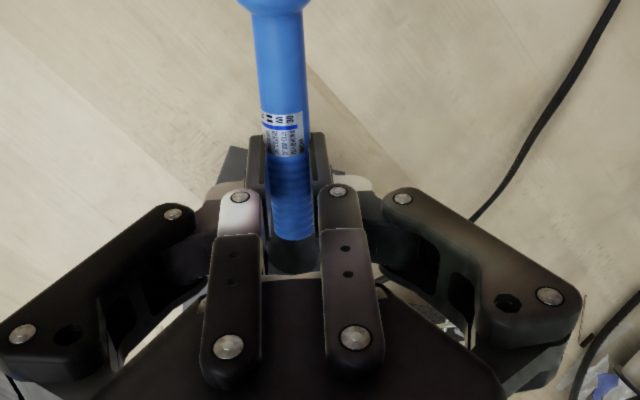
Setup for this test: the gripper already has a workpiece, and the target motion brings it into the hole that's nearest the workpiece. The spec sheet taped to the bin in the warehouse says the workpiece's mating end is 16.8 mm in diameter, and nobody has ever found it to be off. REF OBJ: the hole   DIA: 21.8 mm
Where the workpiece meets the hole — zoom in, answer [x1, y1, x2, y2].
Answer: [170, 120, 370, 320]
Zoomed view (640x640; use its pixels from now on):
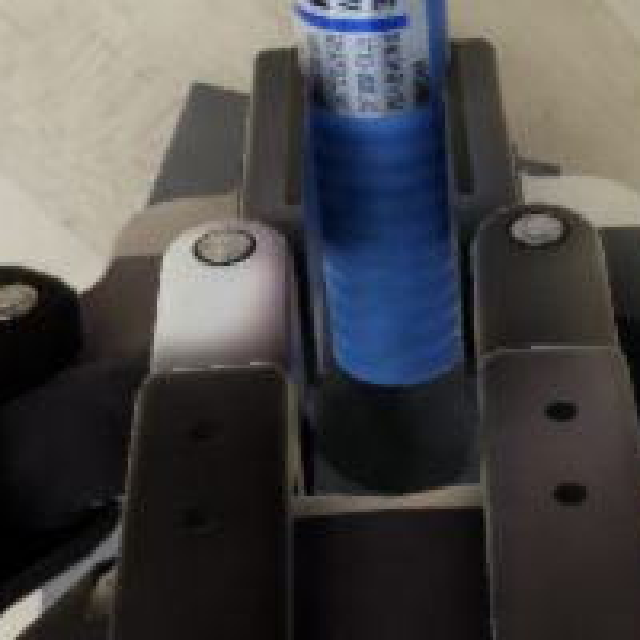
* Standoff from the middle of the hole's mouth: 0.56 cm
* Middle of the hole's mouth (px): (394, 423)
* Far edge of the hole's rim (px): (411, 360)
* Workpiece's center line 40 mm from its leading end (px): (375, 60)
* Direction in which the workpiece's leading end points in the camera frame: [0.04, 0.83, 0.56]
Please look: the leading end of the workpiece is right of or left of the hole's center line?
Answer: Left
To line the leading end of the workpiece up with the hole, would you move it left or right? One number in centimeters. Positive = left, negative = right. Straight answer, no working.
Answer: -0.19
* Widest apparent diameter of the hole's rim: 175 px
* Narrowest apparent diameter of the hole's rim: 134 px
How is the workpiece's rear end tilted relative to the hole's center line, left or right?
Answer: Left
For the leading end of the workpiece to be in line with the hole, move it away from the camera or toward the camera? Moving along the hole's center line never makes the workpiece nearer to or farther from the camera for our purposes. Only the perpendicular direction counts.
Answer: Toward
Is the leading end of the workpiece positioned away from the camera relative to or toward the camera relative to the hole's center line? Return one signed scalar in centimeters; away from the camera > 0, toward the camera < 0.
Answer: 0.77
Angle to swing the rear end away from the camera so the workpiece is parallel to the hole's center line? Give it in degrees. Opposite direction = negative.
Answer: -9
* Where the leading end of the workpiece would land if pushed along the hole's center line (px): (392, 374)
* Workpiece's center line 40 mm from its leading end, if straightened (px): (464, 104)
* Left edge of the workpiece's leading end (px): (334, 342)
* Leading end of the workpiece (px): (399, 346)
